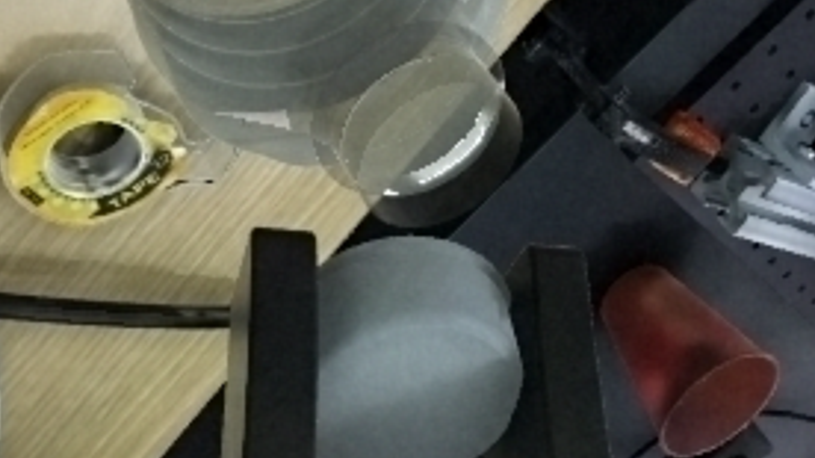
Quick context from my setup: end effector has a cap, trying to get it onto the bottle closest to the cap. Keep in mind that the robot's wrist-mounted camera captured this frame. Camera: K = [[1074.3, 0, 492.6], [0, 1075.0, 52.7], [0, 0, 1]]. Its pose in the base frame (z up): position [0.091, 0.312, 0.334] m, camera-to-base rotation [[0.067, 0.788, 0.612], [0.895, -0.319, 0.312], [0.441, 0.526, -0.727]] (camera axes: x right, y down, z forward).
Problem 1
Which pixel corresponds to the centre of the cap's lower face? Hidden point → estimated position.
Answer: (396, 330)
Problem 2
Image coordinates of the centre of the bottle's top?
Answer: (422, 127)
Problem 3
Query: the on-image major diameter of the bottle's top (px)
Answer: 174
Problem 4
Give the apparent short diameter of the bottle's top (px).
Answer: 124
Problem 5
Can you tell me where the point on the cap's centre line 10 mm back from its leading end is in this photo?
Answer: (407, 391)
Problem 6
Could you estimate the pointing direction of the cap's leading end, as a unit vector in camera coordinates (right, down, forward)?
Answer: [-0.20, -0.48, 0.85]
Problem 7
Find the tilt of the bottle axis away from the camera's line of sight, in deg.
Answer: 44
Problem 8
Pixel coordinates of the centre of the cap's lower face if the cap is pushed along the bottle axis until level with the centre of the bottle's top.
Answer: (318, 182)
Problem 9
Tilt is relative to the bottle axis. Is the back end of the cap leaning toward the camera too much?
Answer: Yes
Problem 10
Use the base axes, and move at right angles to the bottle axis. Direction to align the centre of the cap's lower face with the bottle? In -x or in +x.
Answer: -x
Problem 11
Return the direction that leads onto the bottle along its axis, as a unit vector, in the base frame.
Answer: [0.00, 0.00, -1.00]
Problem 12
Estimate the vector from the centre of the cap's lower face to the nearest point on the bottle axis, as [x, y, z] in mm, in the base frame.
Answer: [-2.9, 16.5, 0.0]
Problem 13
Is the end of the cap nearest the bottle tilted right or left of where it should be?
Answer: right
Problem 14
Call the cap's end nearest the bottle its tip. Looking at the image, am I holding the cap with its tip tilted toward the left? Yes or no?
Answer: No
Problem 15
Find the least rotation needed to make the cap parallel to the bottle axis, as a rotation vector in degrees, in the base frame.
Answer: [-14, 8, 0]
